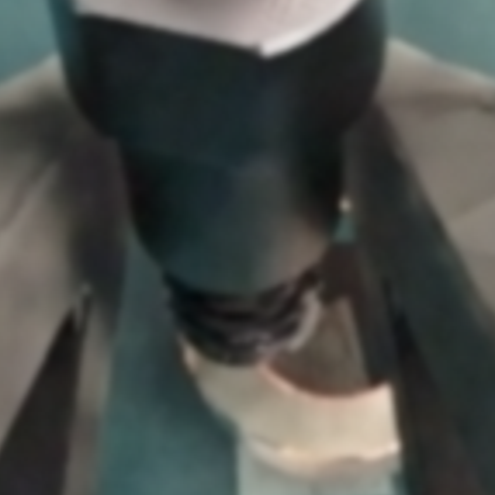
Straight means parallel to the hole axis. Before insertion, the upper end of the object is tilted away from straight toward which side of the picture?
Right
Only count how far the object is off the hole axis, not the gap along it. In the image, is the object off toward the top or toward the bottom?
Bottom
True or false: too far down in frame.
True
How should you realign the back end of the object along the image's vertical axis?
Tilt it down
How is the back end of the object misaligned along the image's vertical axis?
Tilted up
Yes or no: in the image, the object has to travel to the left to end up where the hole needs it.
No
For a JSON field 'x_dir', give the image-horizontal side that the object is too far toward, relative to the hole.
left
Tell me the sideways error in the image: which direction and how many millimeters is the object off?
Left, 7 mm
